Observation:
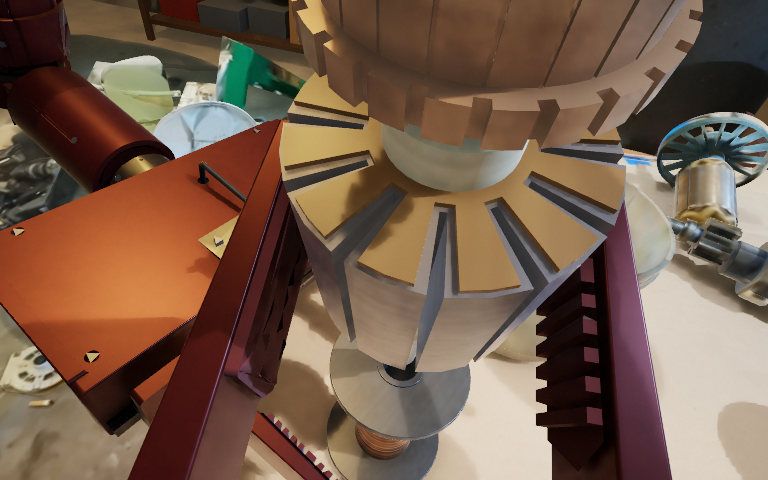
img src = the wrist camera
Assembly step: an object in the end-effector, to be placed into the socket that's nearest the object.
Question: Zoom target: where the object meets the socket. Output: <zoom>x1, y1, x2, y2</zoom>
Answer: <zoom>350, 270, 480, 400</zoom>
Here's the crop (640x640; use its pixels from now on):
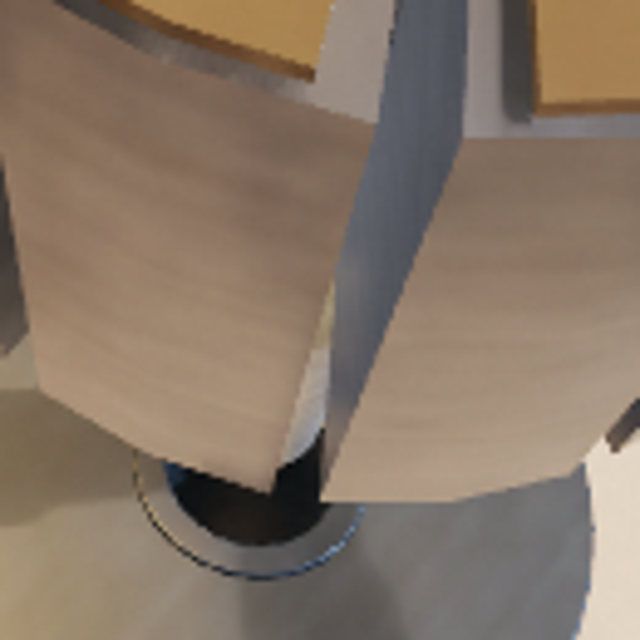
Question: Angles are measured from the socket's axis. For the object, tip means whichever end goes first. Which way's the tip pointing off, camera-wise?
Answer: Away from the camera.
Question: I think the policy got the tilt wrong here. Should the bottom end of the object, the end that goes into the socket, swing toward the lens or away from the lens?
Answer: toward
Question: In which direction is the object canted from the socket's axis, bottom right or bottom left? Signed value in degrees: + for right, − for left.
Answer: 0
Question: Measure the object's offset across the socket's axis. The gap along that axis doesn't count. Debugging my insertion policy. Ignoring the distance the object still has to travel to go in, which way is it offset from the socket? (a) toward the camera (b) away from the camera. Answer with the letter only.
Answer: b
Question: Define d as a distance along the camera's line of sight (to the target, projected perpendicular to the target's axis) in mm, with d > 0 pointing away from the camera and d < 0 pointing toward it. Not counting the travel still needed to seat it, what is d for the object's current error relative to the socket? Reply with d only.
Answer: 3
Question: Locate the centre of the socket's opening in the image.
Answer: (251, 463)
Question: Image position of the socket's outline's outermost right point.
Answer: (336, 489)
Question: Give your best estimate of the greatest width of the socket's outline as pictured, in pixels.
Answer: 174
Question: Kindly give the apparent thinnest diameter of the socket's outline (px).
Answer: 152
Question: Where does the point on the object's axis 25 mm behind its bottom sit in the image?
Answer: (280, 318)
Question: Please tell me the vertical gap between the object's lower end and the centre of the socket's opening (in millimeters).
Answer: 3
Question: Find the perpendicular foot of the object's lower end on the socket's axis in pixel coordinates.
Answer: (257, 441)
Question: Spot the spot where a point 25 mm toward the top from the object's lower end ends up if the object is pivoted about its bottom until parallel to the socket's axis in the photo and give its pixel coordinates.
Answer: (311, 214)
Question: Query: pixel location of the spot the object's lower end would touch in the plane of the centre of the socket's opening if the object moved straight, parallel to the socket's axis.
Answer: (254, 429)
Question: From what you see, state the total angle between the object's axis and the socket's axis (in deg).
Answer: 19
